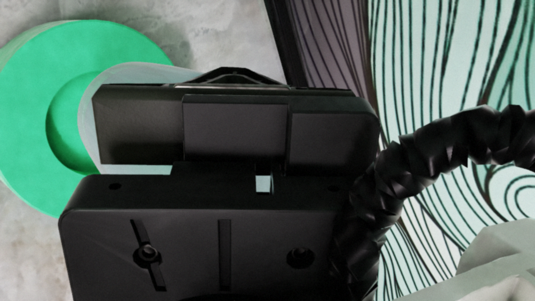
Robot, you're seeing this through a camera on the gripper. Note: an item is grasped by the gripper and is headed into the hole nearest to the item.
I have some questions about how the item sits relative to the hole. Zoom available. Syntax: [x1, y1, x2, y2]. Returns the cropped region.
[0, 0, 290, 290]
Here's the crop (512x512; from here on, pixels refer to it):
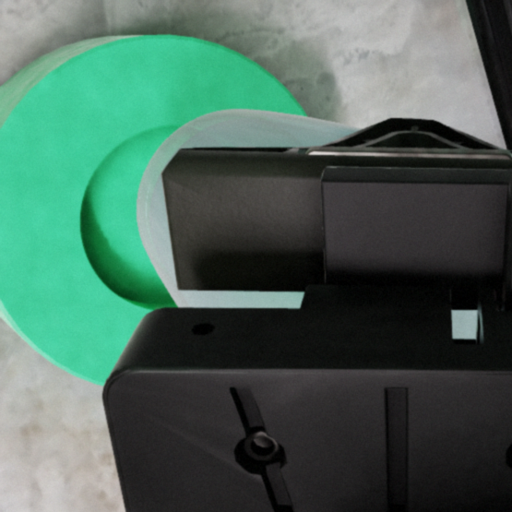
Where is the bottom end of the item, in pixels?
(227, 200)
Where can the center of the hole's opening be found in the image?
(178, 219)
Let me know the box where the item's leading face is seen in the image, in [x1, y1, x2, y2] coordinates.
[134, 108, 308, 286]
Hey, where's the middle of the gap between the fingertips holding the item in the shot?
(413, 298)
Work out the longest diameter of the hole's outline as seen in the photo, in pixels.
189
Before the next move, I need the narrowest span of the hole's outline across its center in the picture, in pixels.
181
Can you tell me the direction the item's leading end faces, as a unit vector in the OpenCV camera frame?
[-0.65, -0.35, 0.67]
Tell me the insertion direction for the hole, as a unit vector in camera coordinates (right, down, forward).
[-0.65, -0.19, 0.74]
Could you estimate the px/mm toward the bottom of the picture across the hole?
3.1
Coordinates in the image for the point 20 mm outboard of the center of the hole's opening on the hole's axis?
(204, 229)
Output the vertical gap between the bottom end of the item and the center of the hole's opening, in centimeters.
3.04
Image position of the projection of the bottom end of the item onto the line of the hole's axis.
(218, 234)
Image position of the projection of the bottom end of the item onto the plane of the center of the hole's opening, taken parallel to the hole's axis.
(187, 187)
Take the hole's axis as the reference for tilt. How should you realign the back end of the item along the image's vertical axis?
Tilt it up
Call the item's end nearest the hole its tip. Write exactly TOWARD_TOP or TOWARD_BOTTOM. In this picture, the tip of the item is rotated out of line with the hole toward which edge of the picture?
TOWARD_TOP
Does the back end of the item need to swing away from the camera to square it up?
No
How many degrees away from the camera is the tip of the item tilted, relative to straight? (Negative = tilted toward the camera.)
-5°
